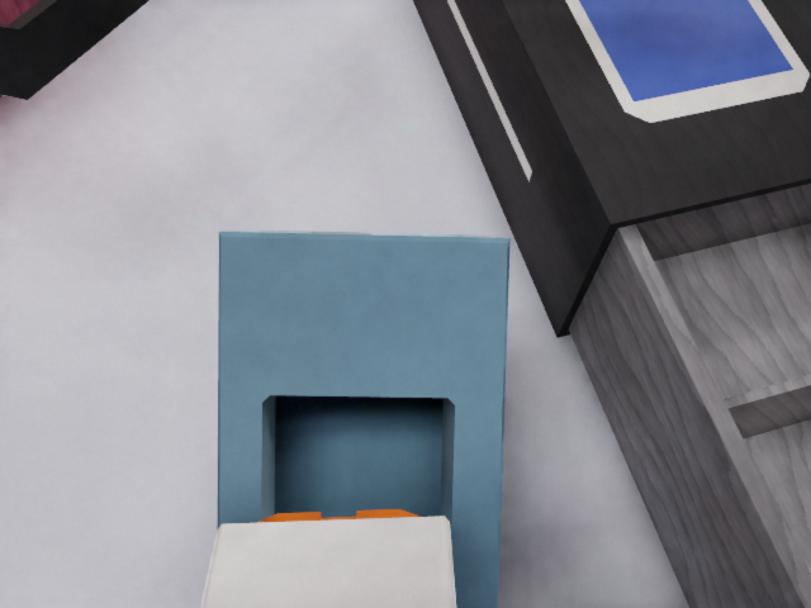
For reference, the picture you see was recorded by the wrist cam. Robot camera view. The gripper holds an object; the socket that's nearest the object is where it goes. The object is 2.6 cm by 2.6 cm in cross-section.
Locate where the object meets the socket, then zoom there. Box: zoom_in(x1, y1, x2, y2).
zoom_in(120, 248, 480, 608)
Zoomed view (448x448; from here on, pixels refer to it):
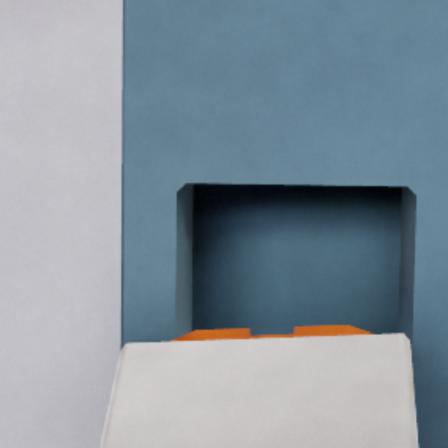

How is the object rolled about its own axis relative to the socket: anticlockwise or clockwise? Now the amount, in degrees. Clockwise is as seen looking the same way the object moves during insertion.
Anticlockwise, 4 degrees

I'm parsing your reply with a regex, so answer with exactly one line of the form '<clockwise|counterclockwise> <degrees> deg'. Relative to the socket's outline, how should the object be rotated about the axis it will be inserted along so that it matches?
clockwise 4 deg
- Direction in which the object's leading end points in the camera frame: [-0.02, -0.52, 0.86]
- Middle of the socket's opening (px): [295, 302]

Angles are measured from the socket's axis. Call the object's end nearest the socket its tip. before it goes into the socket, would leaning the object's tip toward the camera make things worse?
yes

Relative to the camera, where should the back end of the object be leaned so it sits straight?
Toward the camera
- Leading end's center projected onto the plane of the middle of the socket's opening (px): [280, 333]
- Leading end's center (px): [277, 381]

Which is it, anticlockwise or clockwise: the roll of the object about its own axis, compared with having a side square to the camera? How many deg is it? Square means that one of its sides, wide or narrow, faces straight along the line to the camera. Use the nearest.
Anticlockwise, 6 degrees
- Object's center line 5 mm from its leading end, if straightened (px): [276, 400]
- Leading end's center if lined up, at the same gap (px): [293, 345]
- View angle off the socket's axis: 17 degrees
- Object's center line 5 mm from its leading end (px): [275, 420]

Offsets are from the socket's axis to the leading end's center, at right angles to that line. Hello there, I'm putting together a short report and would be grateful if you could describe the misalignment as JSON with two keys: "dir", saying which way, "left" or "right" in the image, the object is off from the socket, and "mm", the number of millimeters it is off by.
{"dir": "left", "mm": 1.4}

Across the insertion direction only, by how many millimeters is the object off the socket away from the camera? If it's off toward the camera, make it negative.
+3.7 mm

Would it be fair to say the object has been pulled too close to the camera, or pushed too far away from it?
pushed
